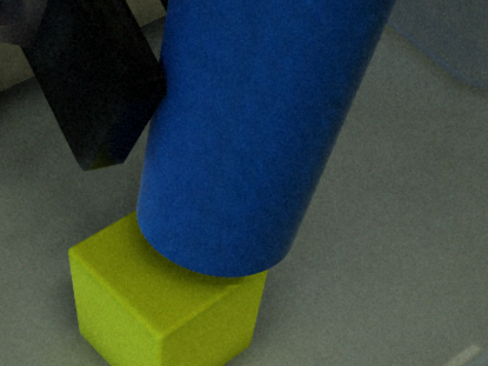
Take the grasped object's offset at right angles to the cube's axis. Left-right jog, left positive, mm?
8 mm
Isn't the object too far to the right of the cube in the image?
Yes
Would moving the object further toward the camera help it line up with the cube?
Yes
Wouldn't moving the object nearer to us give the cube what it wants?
Yes
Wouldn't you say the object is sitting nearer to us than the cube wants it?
No
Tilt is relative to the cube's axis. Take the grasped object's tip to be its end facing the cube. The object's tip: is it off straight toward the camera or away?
Toward, by 4°.
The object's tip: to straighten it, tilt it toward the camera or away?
Away, by 4°.
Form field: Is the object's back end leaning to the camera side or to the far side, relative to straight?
The back end leans 4° to the far side.
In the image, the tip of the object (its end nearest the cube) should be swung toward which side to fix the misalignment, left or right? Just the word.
right
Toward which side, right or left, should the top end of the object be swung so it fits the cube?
left
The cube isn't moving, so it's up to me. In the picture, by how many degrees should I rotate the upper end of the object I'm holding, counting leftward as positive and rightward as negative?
6°
